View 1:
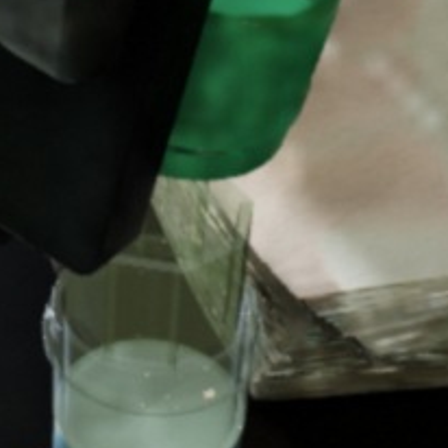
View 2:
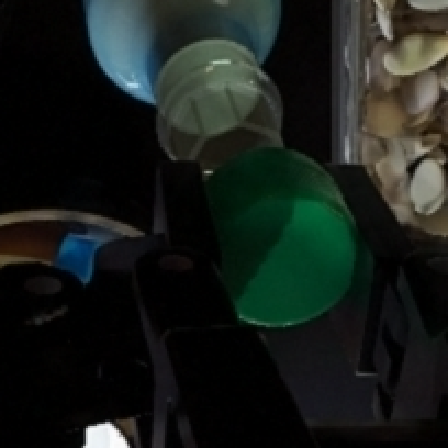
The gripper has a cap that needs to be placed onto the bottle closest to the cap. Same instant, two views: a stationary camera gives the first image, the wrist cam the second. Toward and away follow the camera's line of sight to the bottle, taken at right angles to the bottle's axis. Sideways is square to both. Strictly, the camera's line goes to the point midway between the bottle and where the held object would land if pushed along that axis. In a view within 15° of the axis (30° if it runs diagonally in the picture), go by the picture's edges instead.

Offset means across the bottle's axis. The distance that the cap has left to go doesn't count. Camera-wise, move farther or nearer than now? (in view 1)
Farther
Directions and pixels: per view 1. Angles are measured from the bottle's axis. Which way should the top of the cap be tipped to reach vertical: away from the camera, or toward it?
away
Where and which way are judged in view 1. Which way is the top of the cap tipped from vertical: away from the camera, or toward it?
toward
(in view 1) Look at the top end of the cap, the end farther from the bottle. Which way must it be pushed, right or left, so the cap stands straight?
Left
